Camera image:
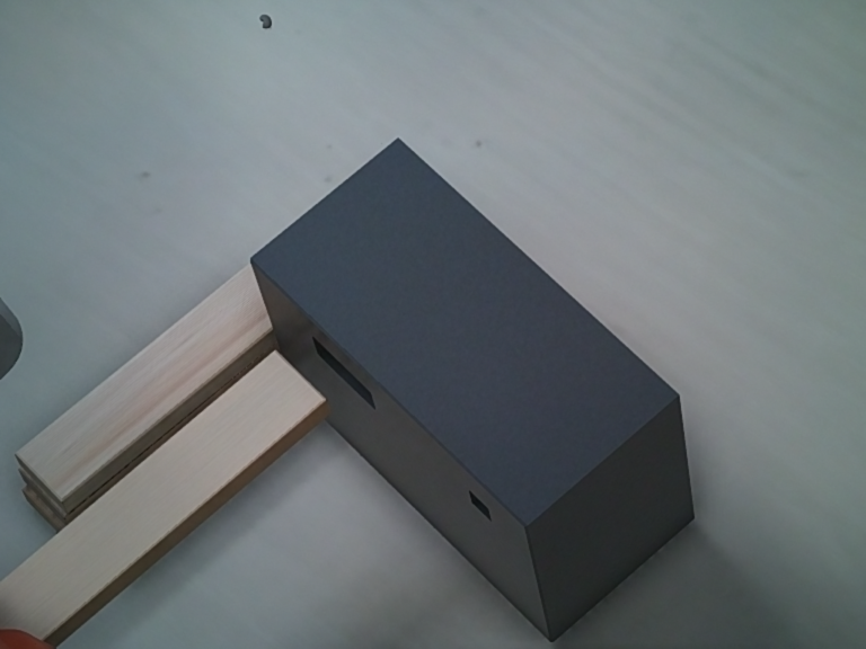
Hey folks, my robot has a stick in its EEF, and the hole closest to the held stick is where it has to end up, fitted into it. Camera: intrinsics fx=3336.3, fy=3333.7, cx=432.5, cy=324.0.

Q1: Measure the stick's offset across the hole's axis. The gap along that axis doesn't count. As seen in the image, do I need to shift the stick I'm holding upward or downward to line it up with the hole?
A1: downward
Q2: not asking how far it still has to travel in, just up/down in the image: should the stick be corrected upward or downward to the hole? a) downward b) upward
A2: a
